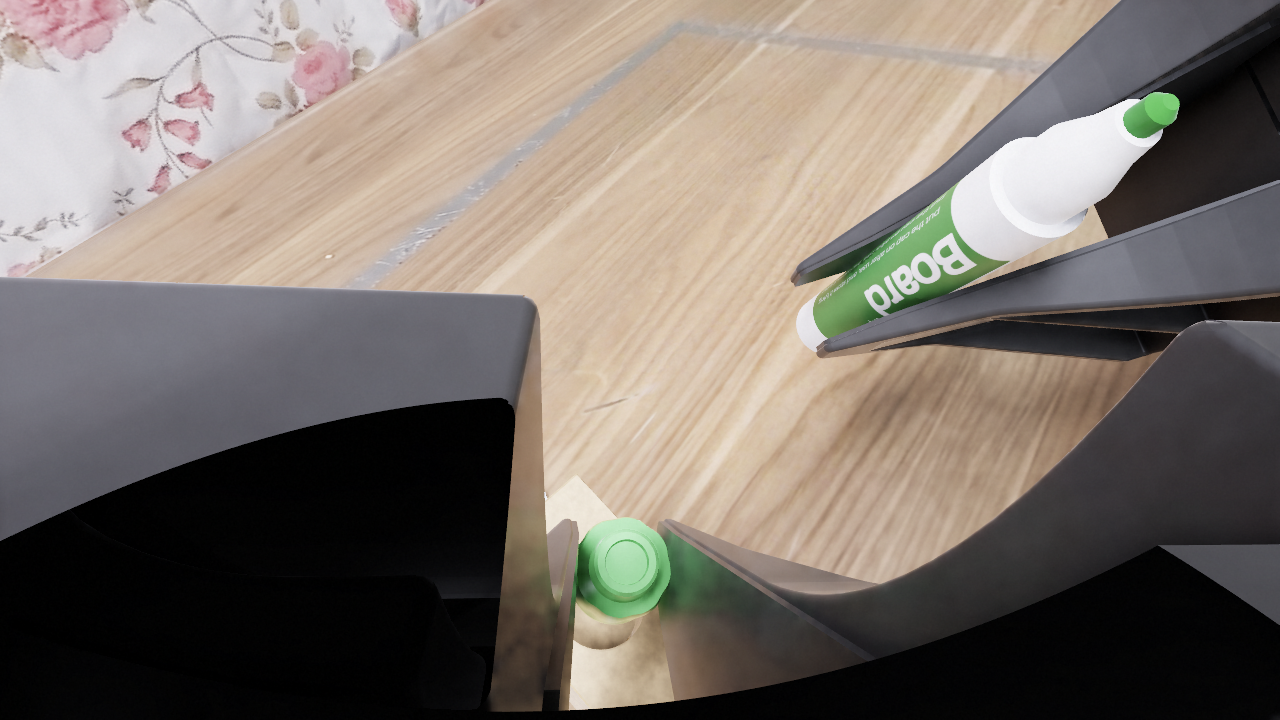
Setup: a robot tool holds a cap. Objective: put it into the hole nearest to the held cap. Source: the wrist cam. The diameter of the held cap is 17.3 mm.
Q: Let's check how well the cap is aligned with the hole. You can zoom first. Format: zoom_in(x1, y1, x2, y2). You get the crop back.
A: zoom_in(520, 460, 740, 680)
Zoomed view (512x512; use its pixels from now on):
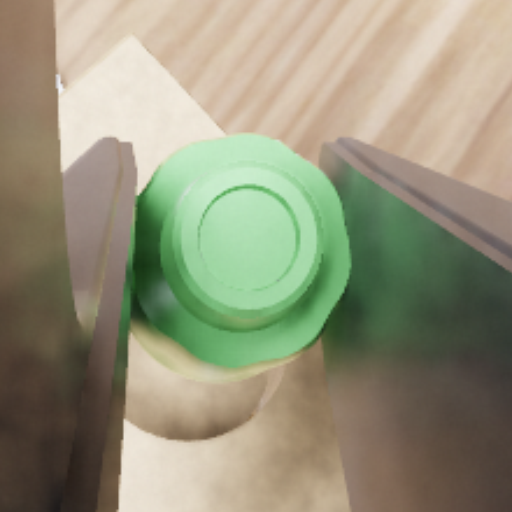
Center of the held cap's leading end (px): (218, 273)
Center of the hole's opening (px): (189, 329)
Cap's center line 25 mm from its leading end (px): (246, 240)
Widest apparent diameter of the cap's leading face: 214 px
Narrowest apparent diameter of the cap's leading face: 203 px
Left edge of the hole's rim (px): (85, 327)
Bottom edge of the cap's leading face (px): (215, 383)
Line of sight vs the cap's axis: 7°
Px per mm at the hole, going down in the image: 10.3
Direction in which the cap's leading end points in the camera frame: [-0.11, 0.39, 0.92]
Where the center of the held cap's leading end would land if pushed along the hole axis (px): (186, 329)

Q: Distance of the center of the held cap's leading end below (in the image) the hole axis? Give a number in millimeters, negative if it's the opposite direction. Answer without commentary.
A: 0.0

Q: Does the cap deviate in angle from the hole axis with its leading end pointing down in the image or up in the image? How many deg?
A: Up, 5°

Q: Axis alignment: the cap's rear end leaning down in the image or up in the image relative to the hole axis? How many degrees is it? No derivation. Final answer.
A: Down, 5°
